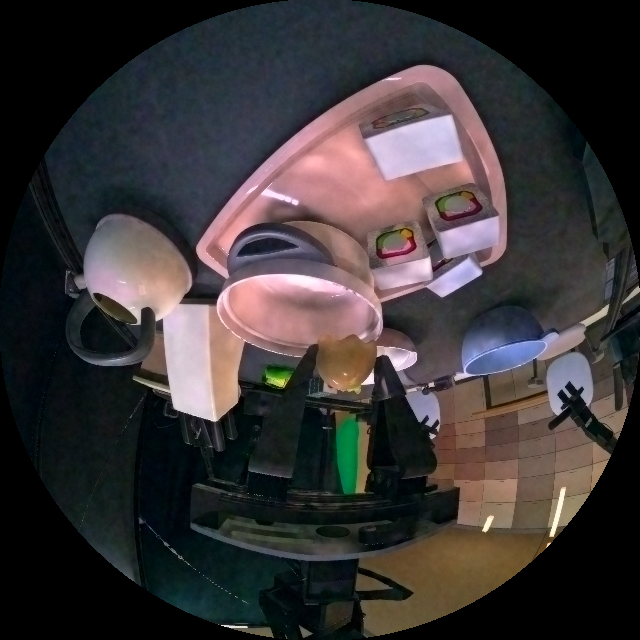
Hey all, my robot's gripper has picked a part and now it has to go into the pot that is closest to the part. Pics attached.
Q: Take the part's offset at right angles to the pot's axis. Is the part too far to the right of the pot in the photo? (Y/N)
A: Y
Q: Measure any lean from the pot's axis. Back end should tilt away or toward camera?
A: toward
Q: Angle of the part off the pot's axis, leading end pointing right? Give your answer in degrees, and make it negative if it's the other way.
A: 7
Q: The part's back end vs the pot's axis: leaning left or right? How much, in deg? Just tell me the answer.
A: left, 7 deg
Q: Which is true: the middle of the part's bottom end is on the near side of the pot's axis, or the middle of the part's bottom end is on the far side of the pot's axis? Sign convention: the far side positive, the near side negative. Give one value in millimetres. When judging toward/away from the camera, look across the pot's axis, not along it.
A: -3
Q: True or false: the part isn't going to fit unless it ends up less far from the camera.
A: False
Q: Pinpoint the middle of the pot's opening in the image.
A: [297, 329]
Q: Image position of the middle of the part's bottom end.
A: [346, 340]
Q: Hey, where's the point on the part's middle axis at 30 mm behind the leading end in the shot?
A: [338, 384]
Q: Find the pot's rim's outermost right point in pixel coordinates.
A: [377, 336]
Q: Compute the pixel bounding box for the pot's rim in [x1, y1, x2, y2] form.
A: [218, 275, 379, 357]
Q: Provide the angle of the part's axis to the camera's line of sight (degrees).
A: 69 deg
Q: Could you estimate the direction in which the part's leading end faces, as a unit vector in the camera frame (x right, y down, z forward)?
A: [0.20, -0.88, 0.42]
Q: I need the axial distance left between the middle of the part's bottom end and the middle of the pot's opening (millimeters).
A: 7 mm
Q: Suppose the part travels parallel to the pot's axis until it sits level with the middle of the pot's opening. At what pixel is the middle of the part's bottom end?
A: [346, 331]
